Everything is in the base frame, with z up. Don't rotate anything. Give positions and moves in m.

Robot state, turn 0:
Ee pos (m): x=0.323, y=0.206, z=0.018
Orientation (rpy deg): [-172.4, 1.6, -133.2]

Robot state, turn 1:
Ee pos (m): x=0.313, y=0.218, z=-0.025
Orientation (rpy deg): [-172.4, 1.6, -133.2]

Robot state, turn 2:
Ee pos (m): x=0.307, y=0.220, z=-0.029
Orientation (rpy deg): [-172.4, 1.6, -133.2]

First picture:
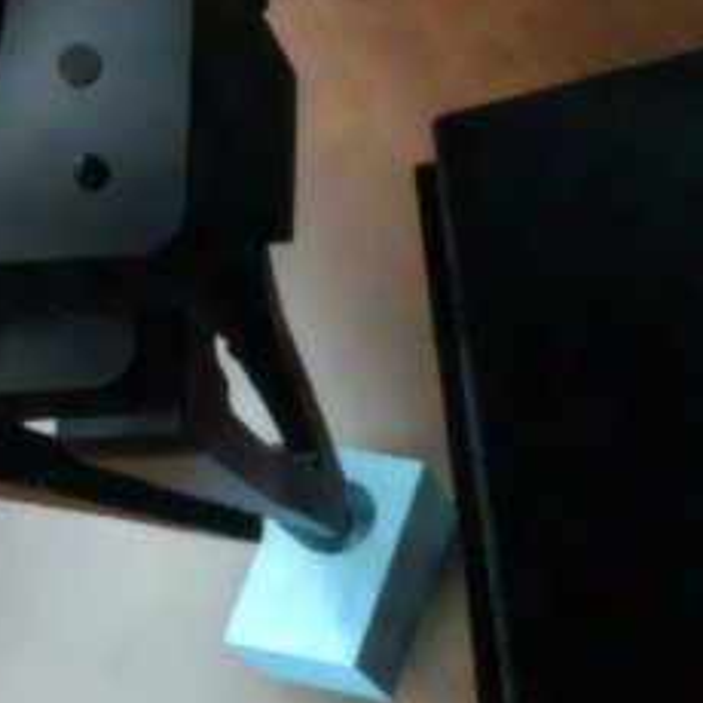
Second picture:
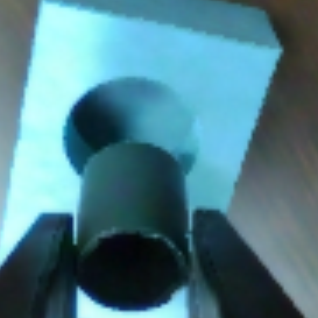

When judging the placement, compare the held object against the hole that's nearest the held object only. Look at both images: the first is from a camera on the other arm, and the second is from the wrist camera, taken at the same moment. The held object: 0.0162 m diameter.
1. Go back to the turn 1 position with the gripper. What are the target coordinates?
x=0.313, y=0.218, z=-0.025
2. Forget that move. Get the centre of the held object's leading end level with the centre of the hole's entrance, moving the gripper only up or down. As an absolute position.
x=0.307, y=0.220, z=-0.033
